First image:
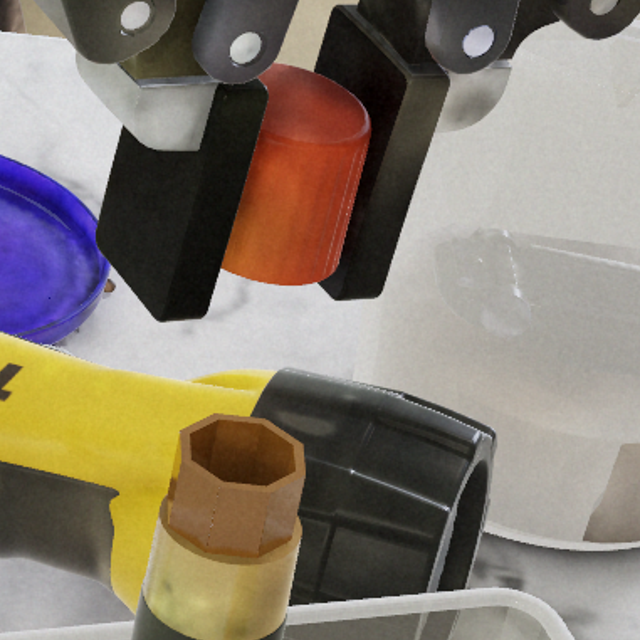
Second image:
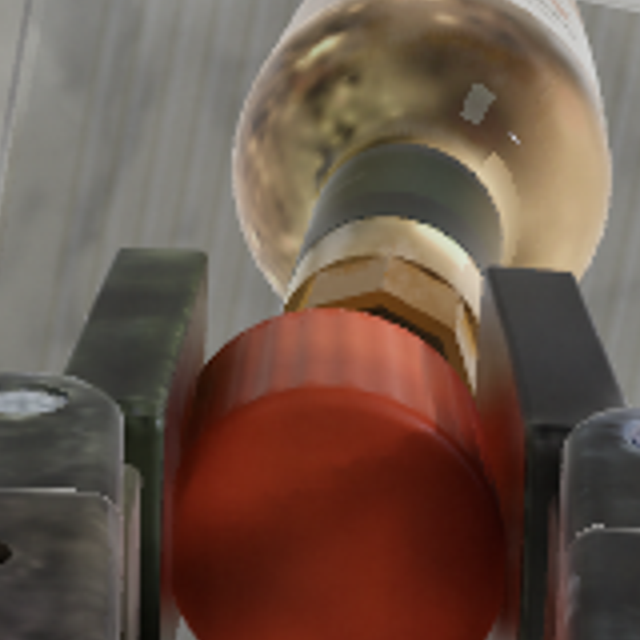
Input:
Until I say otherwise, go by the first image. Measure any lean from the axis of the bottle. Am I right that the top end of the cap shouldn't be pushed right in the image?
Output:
Yes

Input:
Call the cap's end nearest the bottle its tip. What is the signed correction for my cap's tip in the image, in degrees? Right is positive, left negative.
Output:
6°

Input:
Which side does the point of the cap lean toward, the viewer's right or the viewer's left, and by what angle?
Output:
The viewer's left, 6°

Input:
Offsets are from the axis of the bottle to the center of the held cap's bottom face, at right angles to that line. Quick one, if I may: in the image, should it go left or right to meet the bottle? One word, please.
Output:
right

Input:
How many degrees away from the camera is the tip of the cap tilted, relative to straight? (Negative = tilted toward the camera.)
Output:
-2°

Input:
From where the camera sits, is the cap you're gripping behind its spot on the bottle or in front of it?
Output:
Behind

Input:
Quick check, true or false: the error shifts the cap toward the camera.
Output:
False
